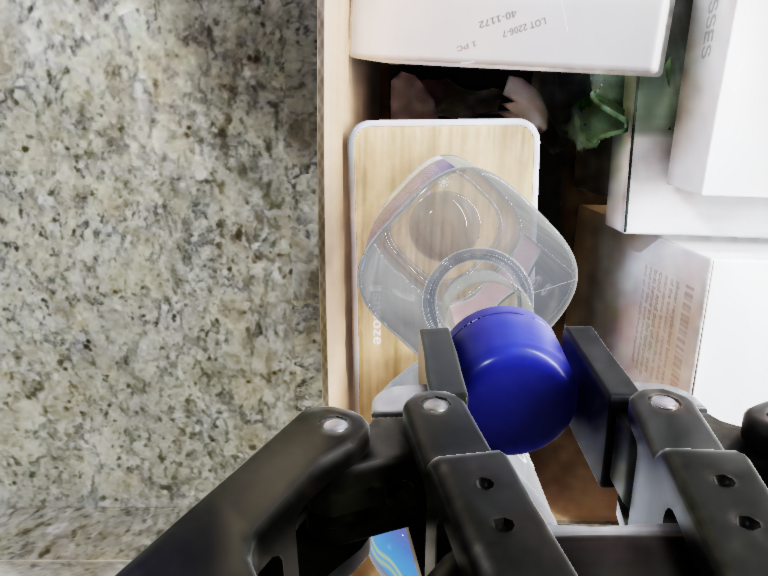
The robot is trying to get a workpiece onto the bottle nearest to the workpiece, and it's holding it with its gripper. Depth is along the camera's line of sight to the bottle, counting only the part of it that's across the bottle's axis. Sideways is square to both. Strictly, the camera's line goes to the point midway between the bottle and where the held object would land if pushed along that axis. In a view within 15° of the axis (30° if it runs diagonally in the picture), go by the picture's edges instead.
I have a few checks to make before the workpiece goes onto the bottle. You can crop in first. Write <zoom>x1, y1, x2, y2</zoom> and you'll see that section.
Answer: <zoom>370, 200, 660, 490</zoom>
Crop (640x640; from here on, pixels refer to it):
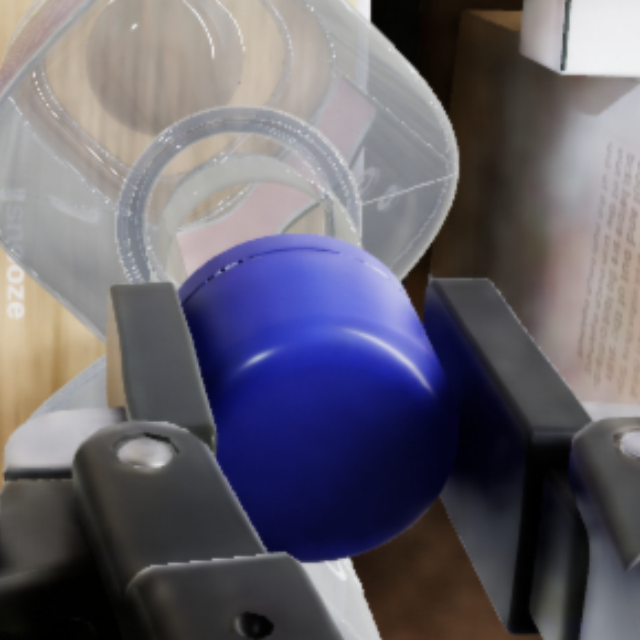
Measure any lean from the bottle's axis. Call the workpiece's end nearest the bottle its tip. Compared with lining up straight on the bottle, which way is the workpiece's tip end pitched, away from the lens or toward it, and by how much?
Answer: Toward the lens, 11°
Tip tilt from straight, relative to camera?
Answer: 11° toward the camera.
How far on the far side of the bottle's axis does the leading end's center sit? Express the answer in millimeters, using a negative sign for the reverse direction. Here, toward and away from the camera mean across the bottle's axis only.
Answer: +8.4
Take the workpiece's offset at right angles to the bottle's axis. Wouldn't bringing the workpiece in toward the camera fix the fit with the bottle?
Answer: Yes
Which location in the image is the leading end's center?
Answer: [285, 350]
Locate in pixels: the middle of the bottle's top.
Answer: [257, 270]
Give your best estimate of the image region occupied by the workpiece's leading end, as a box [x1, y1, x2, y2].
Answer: [154, 231, 416, 460]
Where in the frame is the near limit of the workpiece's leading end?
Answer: [237, 243]
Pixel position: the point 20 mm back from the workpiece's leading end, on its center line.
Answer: [317, 447]
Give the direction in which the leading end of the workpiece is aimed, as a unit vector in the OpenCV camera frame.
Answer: [-0.01, -0.41, 0.91]
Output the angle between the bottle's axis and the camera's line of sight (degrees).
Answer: 18°
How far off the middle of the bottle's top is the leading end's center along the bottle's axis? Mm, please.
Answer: 5.6 mm
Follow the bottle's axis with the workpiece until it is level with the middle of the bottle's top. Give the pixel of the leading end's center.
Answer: [278, 334]
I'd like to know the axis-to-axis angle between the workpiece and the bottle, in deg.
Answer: 11°
